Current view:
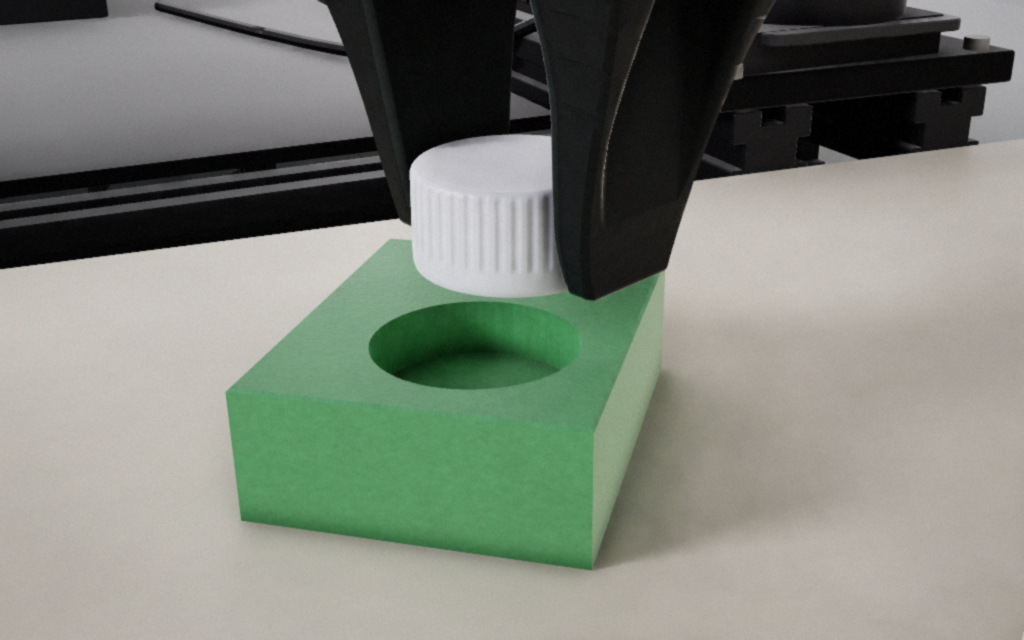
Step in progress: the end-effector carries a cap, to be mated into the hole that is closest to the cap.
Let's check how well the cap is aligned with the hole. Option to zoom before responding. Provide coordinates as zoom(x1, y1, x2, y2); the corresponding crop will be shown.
zoom(230, 30, 730, 530)
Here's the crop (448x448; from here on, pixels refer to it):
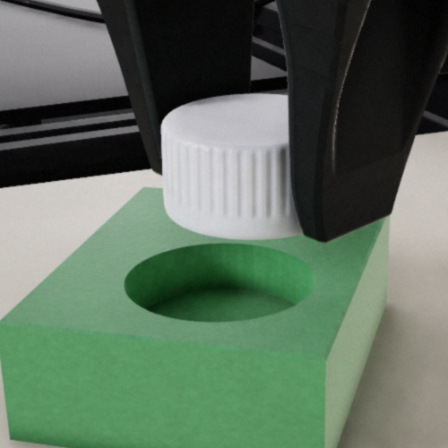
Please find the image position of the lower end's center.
(254, 204)
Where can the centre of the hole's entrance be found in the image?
(219, 279)
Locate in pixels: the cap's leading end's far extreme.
(252, 173)
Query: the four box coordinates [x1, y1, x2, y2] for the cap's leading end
[164, 173, 343, 240]
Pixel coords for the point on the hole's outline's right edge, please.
(315, 277)
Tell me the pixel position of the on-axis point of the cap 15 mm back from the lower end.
(253, 132)
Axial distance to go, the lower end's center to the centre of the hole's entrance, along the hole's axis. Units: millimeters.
13 mm
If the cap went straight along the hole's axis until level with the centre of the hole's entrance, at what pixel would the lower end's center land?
(254, 263)
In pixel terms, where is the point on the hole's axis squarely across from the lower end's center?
(218, 218)
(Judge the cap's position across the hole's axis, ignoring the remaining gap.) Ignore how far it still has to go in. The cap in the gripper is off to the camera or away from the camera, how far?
Away from the camera, 8 mm.
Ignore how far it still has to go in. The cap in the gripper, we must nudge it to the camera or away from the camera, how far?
To the camera, 8 mm.
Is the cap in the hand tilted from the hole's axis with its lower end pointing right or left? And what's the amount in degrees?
0.0°
